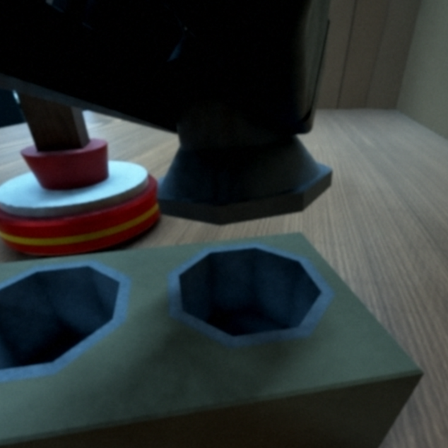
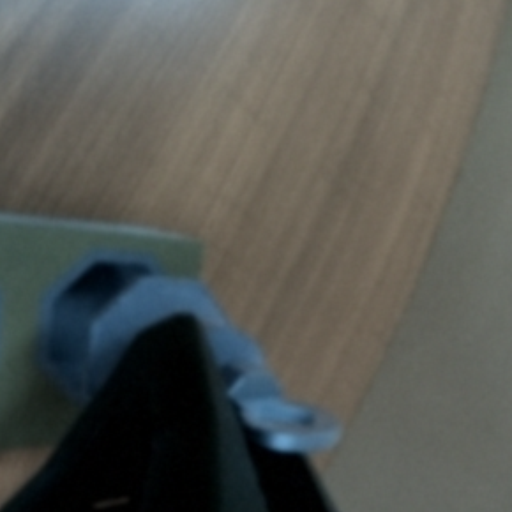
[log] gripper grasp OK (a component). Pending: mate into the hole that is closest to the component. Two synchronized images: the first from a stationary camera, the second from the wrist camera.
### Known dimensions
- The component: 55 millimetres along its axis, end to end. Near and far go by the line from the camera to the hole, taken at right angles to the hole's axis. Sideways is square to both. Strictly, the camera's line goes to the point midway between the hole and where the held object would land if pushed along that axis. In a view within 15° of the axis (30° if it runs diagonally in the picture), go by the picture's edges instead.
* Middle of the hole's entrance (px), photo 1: [246, 283]
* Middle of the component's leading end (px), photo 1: [239, 191]
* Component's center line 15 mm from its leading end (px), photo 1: [234, 119]
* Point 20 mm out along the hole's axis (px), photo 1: [248, 218]
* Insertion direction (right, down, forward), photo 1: [0.03, 0.82, 0.57]
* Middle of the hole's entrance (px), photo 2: [113, 329]
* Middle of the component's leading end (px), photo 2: [156, 356]
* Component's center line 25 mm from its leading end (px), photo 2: [216, 387]
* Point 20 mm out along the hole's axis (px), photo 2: [149, 350]
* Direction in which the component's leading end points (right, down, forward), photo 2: [-0.48, -0.14, 0.87]
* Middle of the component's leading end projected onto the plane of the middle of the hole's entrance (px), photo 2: [106, 326]
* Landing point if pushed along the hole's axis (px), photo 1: [238, 282]

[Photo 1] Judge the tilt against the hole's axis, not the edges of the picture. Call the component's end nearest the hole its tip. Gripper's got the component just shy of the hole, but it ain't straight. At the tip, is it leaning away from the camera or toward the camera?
Toward

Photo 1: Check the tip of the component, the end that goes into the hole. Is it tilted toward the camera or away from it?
Toward the camera

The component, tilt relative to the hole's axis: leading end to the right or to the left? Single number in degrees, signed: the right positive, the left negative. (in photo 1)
+5

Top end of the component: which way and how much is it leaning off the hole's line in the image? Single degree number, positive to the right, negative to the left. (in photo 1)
-5°

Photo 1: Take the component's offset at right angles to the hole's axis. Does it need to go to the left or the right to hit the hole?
right

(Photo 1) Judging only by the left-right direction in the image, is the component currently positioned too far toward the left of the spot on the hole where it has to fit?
Yes

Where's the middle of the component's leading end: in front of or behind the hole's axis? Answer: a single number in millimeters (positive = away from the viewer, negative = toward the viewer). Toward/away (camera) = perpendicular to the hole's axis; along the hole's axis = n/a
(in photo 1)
0
